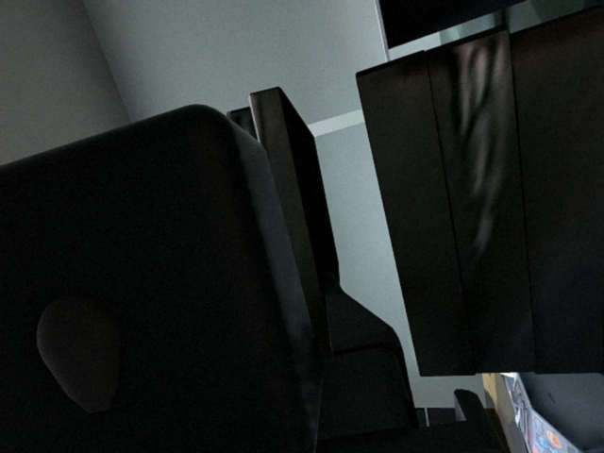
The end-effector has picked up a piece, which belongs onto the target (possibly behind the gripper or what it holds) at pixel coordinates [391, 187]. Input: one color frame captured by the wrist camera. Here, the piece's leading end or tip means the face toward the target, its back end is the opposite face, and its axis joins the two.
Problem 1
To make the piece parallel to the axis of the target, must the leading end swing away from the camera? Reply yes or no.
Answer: No
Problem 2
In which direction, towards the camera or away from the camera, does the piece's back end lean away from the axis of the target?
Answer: Towards
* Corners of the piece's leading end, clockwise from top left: (279, 83), (313, 135), (338, 262), (348, 416)
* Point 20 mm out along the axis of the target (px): (366, 193)
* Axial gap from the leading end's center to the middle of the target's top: 55.9 mm
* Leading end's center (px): (324, 218)
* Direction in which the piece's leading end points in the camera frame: [0.97, -0.18, -0.13]
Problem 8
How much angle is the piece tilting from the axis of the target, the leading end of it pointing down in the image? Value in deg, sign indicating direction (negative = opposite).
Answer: 1
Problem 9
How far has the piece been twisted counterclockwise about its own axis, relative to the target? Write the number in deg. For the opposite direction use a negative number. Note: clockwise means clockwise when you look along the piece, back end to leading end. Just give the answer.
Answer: 7
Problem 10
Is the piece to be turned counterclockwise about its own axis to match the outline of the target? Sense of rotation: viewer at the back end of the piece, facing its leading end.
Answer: No
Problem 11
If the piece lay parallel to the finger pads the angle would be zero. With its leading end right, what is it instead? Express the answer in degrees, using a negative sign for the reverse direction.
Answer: 86
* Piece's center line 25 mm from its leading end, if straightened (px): (296, 224)
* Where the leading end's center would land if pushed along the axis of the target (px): (393, 205)
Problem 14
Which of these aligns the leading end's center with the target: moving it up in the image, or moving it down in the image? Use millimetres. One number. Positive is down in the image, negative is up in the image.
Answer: -14.0
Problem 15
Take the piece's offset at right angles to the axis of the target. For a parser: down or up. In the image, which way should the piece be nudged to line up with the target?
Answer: up
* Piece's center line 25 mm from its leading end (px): (294, 224)
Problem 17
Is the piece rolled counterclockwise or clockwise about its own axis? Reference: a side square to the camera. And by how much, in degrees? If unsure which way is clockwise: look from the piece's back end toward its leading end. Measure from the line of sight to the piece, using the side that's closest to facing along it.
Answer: Clockwise, 9°
